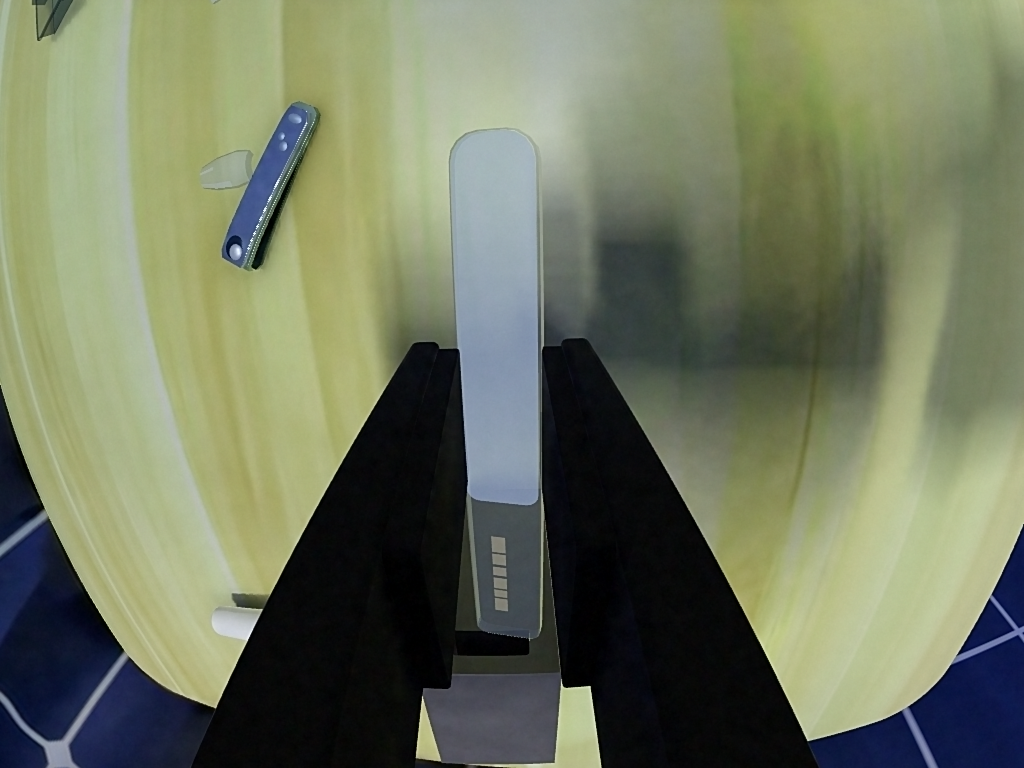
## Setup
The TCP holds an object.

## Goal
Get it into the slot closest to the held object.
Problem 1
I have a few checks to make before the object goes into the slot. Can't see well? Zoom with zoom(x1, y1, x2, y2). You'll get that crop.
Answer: zoom(320, 430, 640, 750)
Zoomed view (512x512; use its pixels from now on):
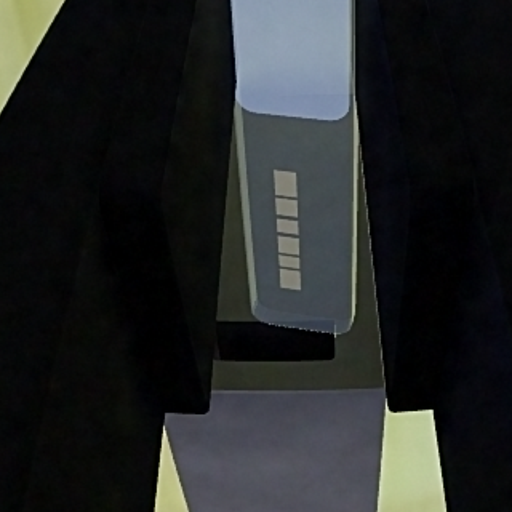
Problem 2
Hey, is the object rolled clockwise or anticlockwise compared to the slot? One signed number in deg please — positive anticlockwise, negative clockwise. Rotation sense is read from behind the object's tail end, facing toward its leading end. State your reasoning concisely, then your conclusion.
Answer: Across its leading end, its midline runs from (255, 315) to (352, 329)
Matched to the slot, that would run from (253, 322) to (353, 321)
So it's rolled about 13° clockwise
Answer: -13
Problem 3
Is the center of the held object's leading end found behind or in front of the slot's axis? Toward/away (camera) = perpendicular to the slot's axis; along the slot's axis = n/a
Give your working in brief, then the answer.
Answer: Leading end at (303, 322), slot at (273, 340)
Gap along the axis ≈ 12.0 mm
Pushed straight in, it lands at (305, 378)
Its miss has a component of 39.9 px toward the viewer
Scale that way ≈ 5.35 px/mm
Offset = 39.9 / 5.35 = 7.5 mm
Answer: in front
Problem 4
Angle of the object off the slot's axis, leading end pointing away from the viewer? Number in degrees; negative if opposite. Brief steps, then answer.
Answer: Leading end at (303, 322)
30 mm back along its center line: (296, 128)
If it were straight, that would be at (295, 130)
The difference has a component of 2.0 px away from the viewer
At about 5.33 px/mm, that's 2.0 / 5.33 = 0.4 mm
Its tail end leans asin(0.4 / 30) = 1° that way, so its leading end points toward the viewer
Answer: -1
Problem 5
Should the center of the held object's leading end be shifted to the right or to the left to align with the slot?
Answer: left
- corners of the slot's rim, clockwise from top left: (214, 320), (334, 320), (336, 360), (209, 360)
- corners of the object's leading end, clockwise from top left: (258, 307), (354, 321), (350, 337), (252, 322)
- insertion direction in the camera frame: [0.03, 0.94, 0.33]
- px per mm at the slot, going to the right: 7.1
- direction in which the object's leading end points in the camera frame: [0.02, 0.95, 0.32]
